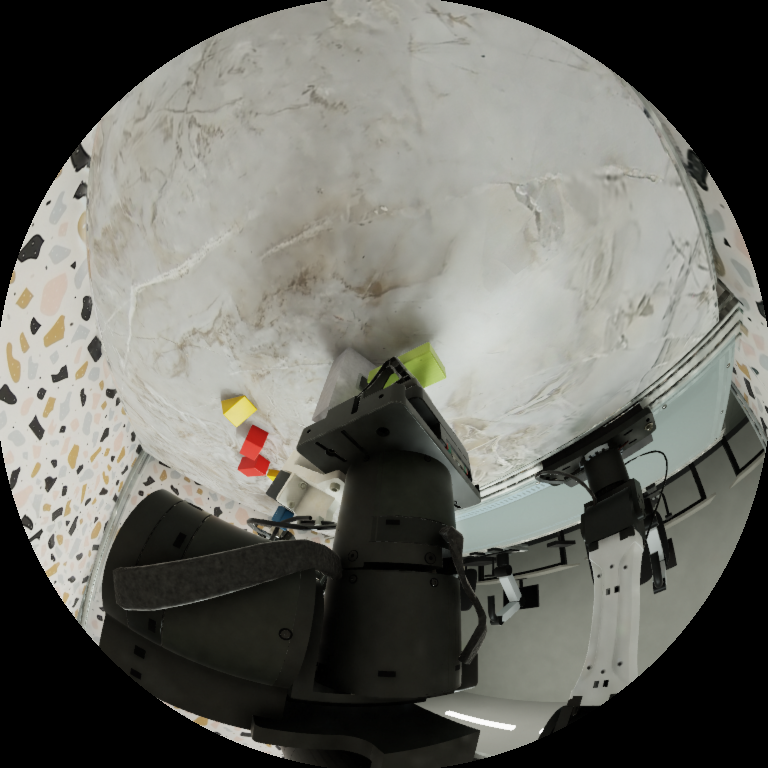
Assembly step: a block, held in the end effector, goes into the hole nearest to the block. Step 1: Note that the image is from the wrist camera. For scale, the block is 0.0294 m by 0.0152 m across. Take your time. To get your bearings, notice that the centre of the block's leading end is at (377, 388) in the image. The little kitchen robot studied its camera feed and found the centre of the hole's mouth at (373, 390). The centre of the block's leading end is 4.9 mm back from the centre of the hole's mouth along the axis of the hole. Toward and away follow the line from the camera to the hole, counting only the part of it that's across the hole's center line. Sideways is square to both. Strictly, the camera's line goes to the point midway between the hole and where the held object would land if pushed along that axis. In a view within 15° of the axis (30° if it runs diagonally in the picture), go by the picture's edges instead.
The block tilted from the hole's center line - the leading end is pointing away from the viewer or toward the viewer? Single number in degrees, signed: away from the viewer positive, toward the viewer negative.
-11

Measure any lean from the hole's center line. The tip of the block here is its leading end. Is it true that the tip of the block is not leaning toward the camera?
No

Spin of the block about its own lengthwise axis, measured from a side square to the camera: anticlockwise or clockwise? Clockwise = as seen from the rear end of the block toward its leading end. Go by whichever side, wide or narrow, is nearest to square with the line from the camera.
Anticlockwise

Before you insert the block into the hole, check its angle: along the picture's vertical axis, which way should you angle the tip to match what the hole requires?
Down

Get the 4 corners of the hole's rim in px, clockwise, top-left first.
(361, 375), (387, 393), (385, 406), (358, 388)

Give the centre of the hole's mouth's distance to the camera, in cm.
23.3 cm

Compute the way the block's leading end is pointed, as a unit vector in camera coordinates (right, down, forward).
[-0.83, 0.39, 0.40]

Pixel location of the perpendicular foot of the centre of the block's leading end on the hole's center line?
(377, 388)

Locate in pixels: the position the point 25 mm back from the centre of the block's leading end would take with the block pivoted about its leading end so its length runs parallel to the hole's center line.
(397, 373)
